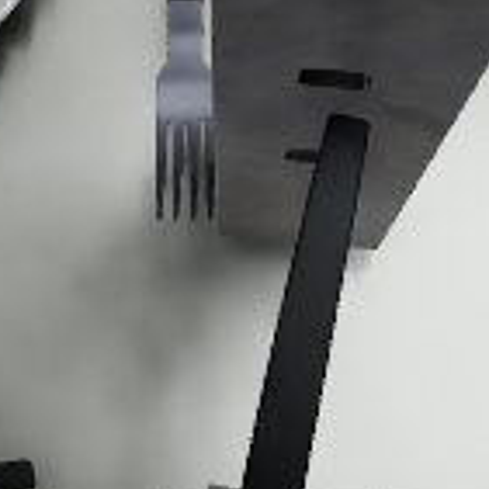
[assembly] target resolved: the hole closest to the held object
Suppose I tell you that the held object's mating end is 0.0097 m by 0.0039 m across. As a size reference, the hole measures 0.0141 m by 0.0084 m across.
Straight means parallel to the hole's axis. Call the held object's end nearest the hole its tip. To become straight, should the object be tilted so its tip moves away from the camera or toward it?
It should be tilted so its tip moves toward the camera.

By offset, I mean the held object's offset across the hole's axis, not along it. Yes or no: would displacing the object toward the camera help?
Yes

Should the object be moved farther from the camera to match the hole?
No

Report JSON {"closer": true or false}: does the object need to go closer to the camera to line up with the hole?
{"closer": true}

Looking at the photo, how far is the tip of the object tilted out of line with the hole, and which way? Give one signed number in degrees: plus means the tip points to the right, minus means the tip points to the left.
8°

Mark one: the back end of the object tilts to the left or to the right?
left

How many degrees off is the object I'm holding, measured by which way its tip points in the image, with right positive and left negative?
8°

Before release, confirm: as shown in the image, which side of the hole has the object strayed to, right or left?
Right

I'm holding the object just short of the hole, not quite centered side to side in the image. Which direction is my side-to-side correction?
Leftward.
